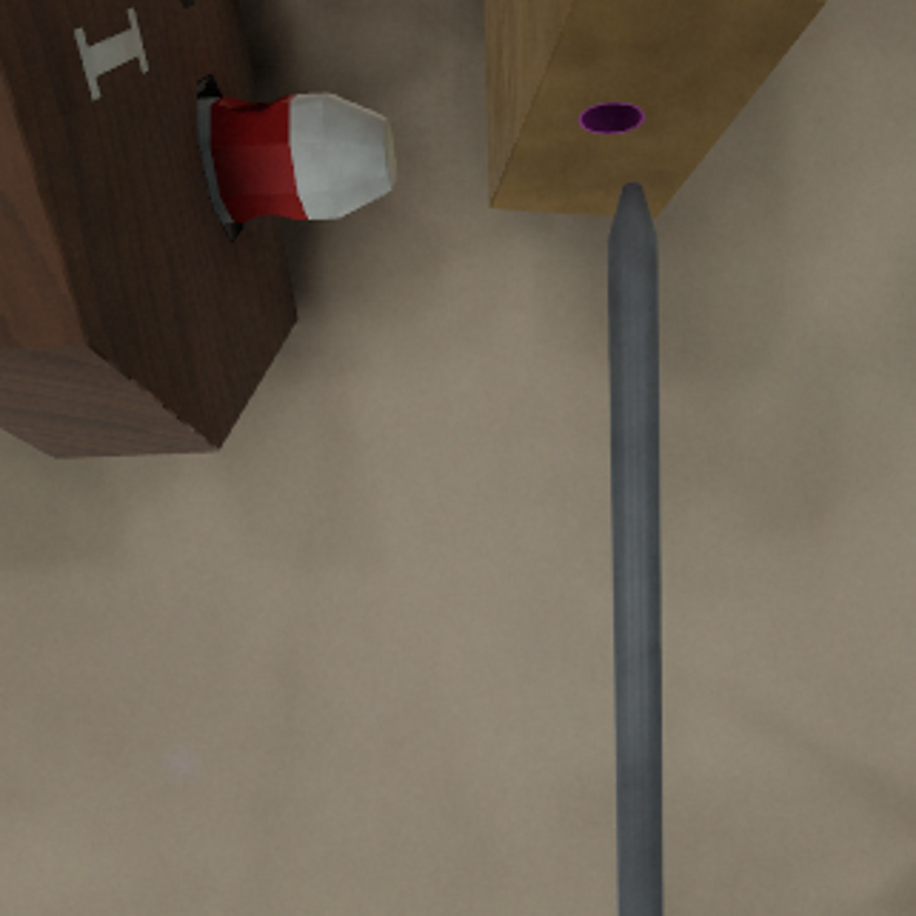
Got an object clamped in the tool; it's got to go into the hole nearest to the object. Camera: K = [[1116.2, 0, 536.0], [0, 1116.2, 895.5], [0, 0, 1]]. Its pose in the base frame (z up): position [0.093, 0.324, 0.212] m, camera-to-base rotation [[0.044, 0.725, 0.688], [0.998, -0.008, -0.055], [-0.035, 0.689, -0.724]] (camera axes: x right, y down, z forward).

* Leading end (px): x=632, y=184
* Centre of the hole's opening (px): x=611, y=118
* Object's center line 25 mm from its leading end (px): x=634, y=414
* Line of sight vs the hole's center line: 66.8 degrees
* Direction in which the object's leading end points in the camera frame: [-0.03, -0.98, -0.18]
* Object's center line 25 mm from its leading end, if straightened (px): x=632, y=415
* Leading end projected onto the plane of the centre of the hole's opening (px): x=631, y=124
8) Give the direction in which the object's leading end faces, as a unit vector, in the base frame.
[-0.84, -0.01, -0.54]
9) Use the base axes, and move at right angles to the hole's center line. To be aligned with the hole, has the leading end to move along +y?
No
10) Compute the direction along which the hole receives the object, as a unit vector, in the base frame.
[-0.85, 0.00, -0.53]
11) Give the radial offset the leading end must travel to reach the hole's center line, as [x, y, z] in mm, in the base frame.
[-0.8, -2.4, 1.3]
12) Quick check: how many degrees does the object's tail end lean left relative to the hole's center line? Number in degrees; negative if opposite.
-0.6
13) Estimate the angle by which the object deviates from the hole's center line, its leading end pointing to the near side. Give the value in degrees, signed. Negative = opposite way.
-0.9
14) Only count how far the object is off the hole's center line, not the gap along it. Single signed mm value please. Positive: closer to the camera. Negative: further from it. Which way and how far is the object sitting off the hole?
-2
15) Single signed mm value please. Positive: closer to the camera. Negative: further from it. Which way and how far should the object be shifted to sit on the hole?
2
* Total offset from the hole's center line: 3 mm
